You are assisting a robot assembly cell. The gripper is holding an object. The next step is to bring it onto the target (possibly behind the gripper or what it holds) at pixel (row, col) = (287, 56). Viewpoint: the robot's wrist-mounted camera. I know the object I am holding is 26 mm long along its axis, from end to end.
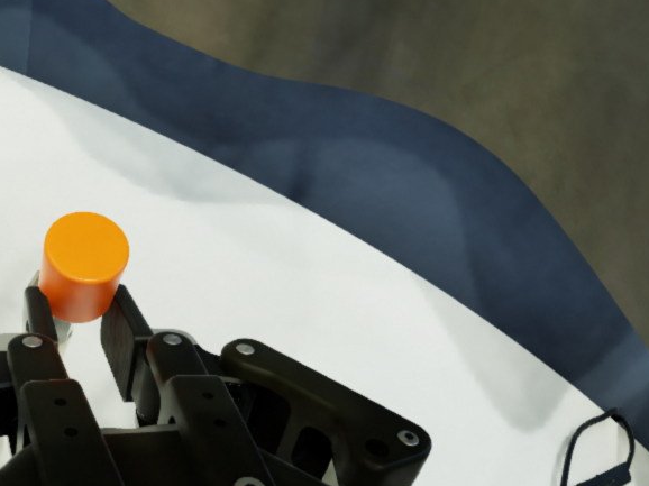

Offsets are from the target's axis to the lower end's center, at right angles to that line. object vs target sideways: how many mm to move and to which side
6.3 mm, left

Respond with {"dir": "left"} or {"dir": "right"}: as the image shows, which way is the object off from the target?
{"dir": "right"}

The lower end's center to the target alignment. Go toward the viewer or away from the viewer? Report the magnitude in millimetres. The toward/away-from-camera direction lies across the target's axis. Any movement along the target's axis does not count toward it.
away, 6.3 mm

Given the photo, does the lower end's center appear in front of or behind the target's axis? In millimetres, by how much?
in front, 6.3 mm

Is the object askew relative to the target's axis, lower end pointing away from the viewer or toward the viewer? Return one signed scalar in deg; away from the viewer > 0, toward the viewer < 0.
11

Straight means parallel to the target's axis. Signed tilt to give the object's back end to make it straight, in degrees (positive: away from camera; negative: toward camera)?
+11°

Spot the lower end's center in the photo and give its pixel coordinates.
(75, 290)

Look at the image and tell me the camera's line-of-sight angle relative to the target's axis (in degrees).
40 deg

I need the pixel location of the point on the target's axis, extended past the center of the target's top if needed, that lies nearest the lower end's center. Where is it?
(60, 271)

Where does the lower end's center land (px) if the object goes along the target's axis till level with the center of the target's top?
(71, 306)
